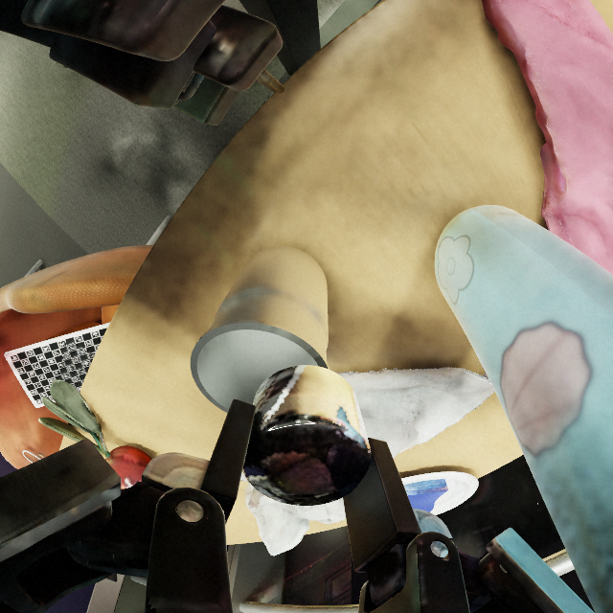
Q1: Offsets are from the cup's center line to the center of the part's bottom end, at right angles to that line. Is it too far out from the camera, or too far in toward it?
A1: Too far in toward the camera, 4 mm.
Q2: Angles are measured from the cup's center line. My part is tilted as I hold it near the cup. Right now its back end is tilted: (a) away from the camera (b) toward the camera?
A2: b
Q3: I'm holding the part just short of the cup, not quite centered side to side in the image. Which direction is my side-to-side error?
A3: Rightward.
